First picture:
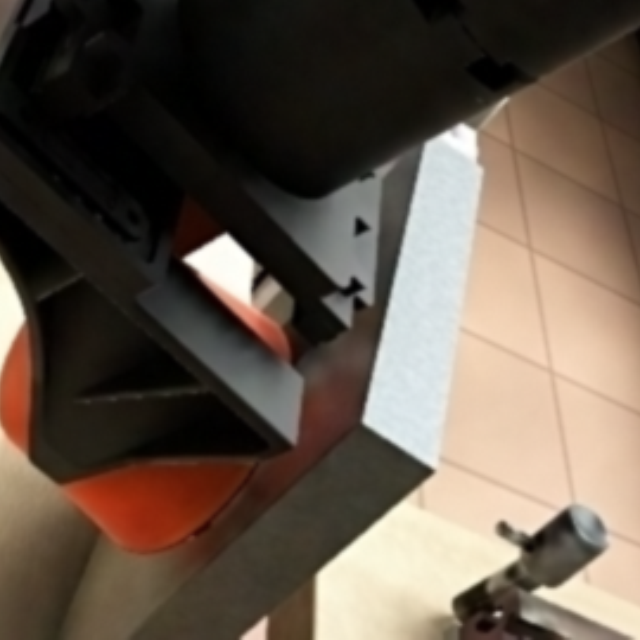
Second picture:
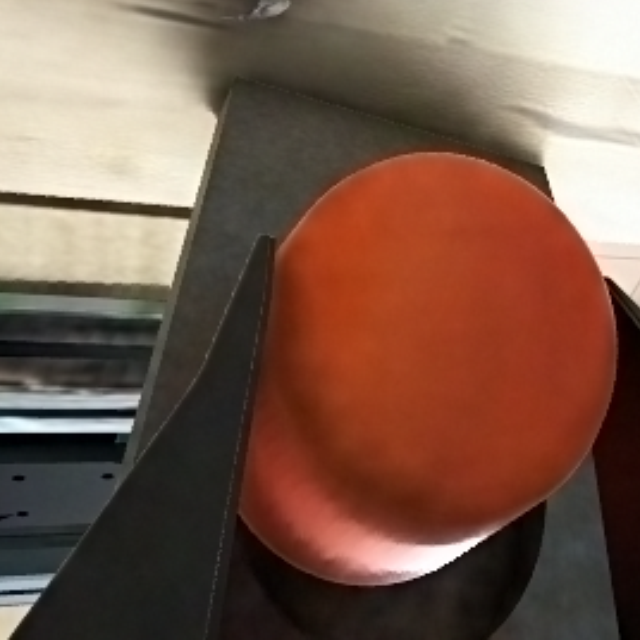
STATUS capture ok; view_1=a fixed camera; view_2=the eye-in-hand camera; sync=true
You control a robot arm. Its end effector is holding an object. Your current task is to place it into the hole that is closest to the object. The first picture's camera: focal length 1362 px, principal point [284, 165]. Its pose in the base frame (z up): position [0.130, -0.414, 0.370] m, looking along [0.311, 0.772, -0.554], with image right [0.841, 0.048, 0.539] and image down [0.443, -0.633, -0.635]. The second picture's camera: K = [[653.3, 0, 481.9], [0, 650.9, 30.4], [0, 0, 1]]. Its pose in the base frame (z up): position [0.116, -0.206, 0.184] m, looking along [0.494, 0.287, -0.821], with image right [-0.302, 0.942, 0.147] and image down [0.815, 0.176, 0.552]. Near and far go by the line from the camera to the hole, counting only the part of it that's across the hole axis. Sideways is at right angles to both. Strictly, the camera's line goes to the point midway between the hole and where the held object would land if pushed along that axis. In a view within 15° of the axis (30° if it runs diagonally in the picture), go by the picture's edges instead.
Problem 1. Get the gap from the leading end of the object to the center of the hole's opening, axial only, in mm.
11.4 mm
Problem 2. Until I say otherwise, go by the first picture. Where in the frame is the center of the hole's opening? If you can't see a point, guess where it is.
[253, 414]
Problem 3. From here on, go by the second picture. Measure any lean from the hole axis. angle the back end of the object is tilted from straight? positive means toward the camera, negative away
+17°
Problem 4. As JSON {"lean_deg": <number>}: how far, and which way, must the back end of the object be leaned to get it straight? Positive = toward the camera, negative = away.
{"lean_deg": -17}
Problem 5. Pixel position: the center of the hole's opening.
[399, 441]
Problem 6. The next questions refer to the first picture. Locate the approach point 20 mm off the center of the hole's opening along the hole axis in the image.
[194, 376]
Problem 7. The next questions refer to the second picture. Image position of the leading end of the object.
[383, 373]
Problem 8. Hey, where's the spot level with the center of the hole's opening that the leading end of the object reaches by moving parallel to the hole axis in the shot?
[363, 399]
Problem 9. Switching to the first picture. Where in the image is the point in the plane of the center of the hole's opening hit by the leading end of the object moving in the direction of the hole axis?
[230, 452]
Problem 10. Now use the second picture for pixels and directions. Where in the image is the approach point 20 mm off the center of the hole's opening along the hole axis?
[438, 394]
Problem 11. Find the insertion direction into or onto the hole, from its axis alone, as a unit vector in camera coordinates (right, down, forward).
[-0.47, 0.77, 0.43]
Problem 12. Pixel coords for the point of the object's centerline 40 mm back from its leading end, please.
[434, 306]
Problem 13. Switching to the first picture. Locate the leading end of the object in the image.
[196, 430]
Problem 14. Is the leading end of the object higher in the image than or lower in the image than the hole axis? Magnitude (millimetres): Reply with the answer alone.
lower, 12.0 mm
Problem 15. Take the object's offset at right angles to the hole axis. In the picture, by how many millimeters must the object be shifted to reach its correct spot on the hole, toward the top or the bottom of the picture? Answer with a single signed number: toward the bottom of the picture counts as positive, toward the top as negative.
-12.0 mm
